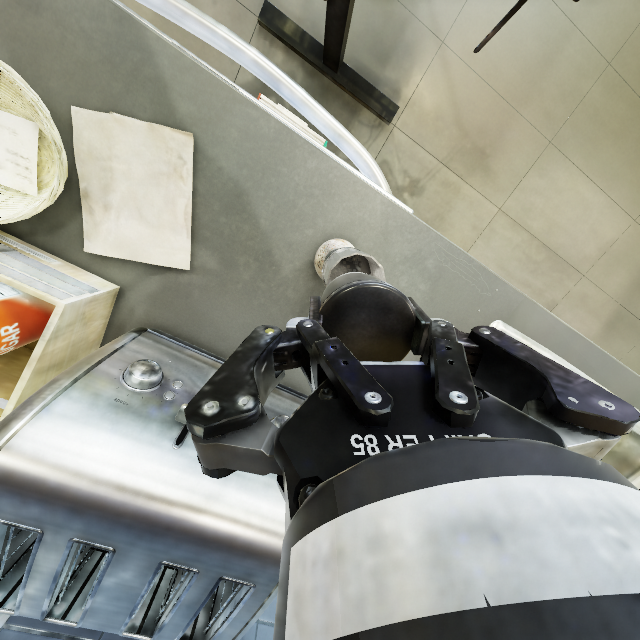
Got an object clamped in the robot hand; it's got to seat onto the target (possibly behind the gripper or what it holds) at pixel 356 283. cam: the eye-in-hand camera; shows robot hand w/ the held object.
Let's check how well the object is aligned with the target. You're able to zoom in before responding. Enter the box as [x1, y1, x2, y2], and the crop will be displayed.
[260, 230, 420, 390]
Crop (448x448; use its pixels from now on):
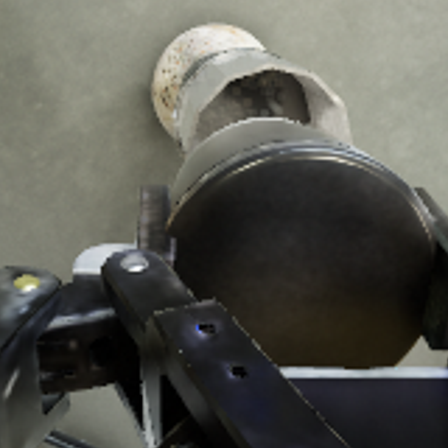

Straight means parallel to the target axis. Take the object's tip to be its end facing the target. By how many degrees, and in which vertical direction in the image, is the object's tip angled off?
2° up

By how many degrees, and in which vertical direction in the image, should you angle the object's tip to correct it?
2° down

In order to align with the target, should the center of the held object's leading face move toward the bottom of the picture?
No

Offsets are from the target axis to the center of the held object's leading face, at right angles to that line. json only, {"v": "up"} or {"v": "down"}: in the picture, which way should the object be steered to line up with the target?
{"v": "up"}
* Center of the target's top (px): (270, 149)
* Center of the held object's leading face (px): (261, 209)
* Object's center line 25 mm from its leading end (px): (275, 242)
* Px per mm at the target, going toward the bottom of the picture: 3.4
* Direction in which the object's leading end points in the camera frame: [-0.01, -0.38, 0.93]

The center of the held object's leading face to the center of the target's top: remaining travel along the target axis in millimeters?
Can't tell exactly at this size: probably 13 to 35 mm. A closer look would settle it.
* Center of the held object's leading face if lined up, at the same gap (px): (284, 165)
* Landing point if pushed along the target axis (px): (249, 189)
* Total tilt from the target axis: 3°
